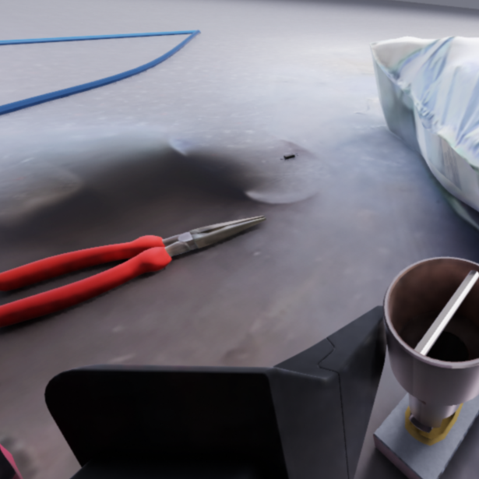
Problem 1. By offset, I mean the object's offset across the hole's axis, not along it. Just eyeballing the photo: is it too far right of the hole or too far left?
It's too far left.
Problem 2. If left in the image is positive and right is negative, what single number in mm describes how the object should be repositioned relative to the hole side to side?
-1.6 mm
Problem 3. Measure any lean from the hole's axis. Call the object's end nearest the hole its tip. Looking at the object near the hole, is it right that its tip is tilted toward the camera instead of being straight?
No
